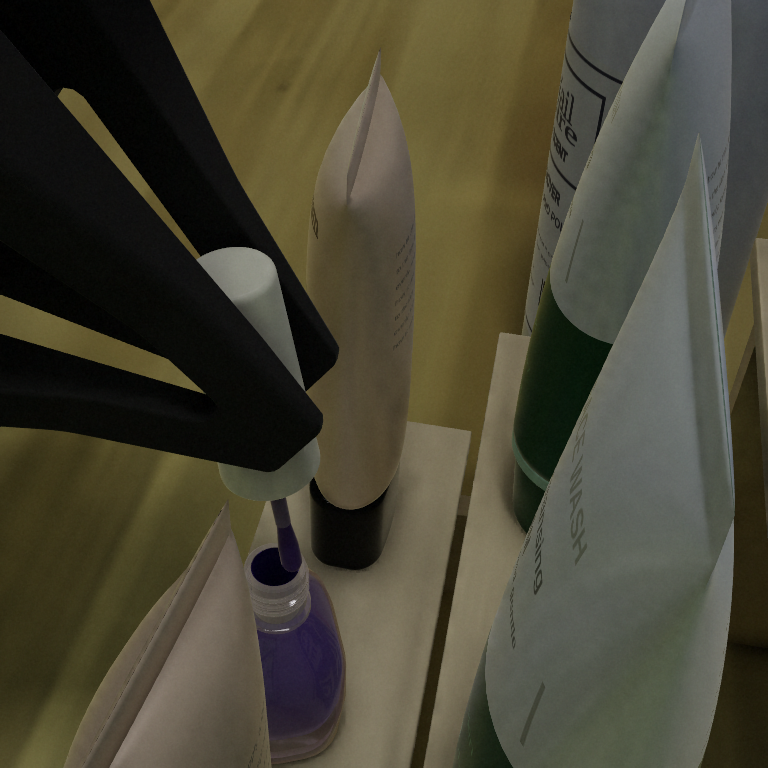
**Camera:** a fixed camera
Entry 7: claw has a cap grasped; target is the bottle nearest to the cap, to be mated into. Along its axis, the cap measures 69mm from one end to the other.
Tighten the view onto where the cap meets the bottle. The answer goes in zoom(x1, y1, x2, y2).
zoom(190, 460, 440, 710)
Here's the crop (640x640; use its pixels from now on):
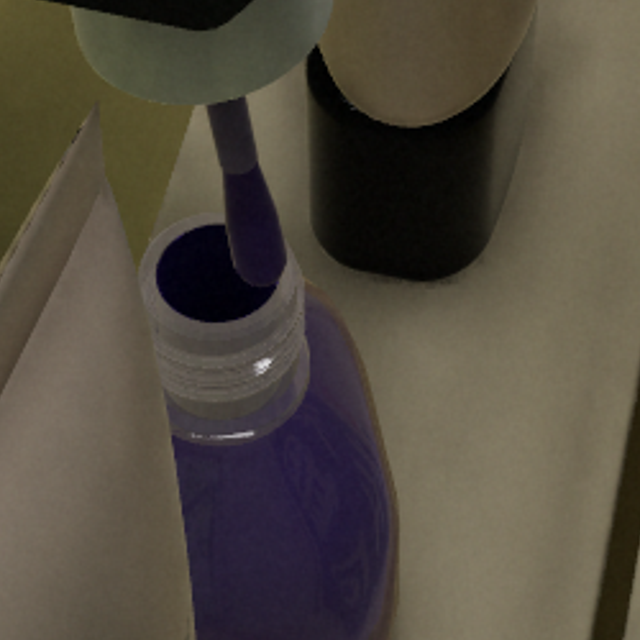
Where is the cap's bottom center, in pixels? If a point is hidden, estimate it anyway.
(263, 271)
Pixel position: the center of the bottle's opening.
(217, 271)
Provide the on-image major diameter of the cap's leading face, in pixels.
54
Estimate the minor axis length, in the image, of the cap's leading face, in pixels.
42
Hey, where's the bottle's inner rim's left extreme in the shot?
(157, 275)
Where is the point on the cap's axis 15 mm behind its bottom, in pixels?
(233, 136)
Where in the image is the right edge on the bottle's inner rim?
(278, 268)
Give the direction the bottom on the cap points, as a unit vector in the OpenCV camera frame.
[0.09, 0.73, 0.67]
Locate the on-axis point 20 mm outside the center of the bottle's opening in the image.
(208, 99)
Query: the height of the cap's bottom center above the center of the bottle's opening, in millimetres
6.0
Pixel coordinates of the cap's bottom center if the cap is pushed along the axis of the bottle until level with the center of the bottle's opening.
(265, 320)
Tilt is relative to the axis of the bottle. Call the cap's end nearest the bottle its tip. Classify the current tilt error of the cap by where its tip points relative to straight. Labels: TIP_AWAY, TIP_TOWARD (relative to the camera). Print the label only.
TIP_TOWARD
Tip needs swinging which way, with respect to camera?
Away from the camera.
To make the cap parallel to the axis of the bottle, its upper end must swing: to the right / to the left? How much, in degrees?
7° right
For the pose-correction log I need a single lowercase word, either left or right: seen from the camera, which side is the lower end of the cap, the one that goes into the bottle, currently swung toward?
right
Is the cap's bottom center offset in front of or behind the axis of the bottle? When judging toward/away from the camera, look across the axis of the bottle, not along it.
in front
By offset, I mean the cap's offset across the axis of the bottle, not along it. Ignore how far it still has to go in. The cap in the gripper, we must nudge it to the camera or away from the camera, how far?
Away from the camera, 4.7 mm.
